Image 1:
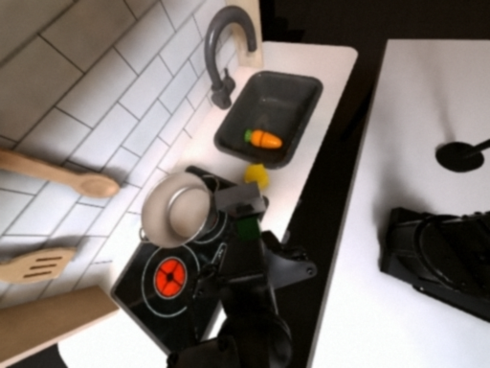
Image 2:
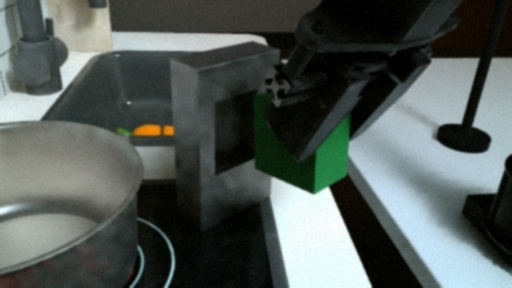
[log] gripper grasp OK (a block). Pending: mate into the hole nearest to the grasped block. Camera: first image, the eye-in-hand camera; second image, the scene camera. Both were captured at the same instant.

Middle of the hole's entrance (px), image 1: (242, 209)
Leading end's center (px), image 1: (248, 221)
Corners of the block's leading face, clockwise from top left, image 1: (236, 221), (256, 215), (259, 221), (242, 226)
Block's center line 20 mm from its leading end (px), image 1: (252, 237)
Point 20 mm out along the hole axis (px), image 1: (245, 223)
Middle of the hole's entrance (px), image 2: (236, 132)
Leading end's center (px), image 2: (271, 126)
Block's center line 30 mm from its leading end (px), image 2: (319, 142)
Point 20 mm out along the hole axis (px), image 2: (262, 146)
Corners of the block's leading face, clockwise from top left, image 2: (253, 95), (289, 84), (287, 153), (254, 169)
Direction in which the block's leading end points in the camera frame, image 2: [-0.71, -0.27, 0.65]
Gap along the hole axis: 20 mm
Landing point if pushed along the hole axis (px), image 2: (245, 114)
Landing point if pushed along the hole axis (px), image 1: (245, 207)
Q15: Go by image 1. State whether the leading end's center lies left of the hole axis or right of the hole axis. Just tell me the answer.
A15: Right
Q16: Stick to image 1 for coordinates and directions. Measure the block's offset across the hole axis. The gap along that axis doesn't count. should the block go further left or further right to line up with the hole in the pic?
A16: further left
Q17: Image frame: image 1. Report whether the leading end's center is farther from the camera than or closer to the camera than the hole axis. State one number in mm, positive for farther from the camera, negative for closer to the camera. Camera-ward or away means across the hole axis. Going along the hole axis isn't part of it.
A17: -10
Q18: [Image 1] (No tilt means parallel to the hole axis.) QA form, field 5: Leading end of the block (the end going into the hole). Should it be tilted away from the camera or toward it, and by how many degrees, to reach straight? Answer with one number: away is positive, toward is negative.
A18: -5°
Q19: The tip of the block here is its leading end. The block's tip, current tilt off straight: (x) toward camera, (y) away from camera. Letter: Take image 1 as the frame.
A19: y
